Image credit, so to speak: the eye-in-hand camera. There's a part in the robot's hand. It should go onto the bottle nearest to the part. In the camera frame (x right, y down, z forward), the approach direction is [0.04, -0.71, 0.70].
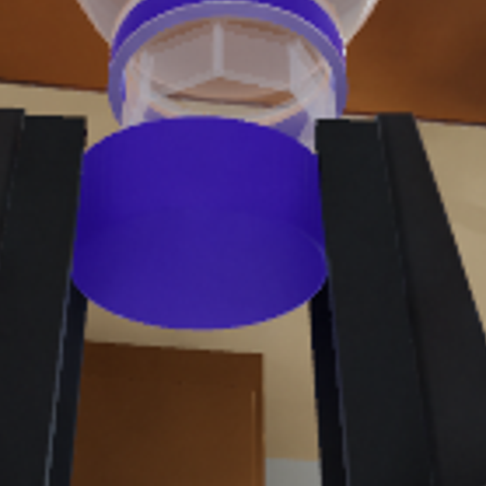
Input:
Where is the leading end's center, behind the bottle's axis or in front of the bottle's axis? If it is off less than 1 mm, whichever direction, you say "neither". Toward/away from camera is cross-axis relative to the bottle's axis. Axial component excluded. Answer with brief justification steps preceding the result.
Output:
Leading end at [199, 192], bottle at [227, 145]
Gap along the axis ≈ 4.7 mm
Pushed straight on, it lands at [200, 164]
Its miss has a component of 18.7 px away from the viewer
Scale that way ≈ 5.21 px/mm
Offset = 18.7 / 5.21 = 3.6 mm
Final answer: behind

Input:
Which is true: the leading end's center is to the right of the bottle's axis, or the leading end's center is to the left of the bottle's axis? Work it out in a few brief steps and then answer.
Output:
Leading end at [199, 192], bottle at [227, 145]
Gap along the axis ≈ 4.7 mm
Pushed straight on, it lands at [200, 164]
Its miss has a component of 27.2 px to the left
Scale that way ≈ 7.95 px/mm
Offset = 27.2 / 7.95 = 3.4 mm
Final answer: left

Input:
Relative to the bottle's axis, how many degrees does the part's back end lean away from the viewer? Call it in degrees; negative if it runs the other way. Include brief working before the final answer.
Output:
Leading end at [199, 192]
10 mm back along its center line: [198, 262]
If it were straight, that would be at [197, 257]
The difference has a component of 5.4 px away from the viewer
At about 4.91 px/mm, that's 5.4 / 4.91 = 1.1 mm
Its back end leans asin(1.1 / 10) = 6° that way, so its leading end points toward the viewer
Final answer: 6

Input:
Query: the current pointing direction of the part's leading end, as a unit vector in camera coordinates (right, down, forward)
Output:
[0.02, -0.78, 0.62]

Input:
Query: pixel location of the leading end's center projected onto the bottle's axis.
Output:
[227, 174]
